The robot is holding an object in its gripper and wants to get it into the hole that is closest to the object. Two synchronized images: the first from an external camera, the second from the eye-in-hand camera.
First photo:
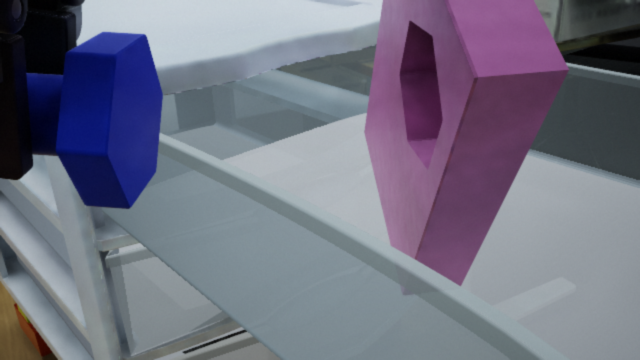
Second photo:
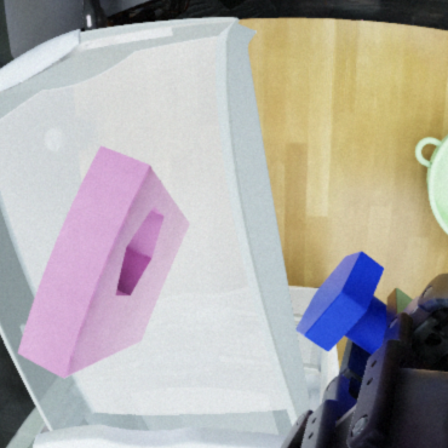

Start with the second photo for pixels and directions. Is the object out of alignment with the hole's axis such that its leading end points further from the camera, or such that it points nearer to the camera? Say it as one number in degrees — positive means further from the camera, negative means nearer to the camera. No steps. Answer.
0

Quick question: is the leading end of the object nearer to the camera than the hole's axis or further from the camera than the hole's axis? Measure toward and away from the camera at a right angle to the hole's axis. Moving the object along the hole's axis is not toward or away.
nearer

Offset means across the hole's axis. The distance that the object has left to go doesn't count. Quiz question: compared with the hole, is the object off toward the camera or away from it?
Toward it

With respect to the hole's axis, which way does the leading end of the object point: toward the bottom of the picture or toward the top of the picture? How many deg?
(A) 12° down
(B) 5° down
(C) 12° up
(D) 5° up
C

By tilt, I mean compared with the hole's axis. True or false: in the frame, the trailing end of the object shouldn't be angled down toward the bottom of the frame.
True

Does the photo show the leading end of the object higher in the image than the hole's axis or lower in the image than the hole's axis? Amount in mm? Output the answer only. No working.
higher, 17.5 mm

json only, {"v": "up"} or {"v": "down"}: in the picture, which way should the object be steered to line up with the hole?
{"v": "down"}
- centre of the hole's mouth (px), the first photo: [418, 94]
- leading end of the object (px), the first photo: [138, 120]
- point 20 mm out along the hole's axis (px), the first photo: [359, 99]
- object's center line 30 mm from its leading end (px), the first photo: [32, 114]
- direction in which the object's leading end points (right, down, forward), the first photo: [1.00, 0.06, -0.02]
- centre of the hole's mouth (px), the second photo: [140, 253]
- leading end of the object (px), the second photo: [326, 292]
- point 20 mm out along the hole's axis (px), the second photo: [177, 269]
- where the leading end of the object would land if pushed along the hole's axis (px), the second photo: [146, 214]
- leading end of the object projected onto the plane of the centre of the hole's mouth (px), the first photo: [441, 94]

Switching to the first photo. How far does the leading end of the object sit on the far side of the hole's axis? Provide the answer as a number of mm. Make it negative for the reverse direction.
-24.5
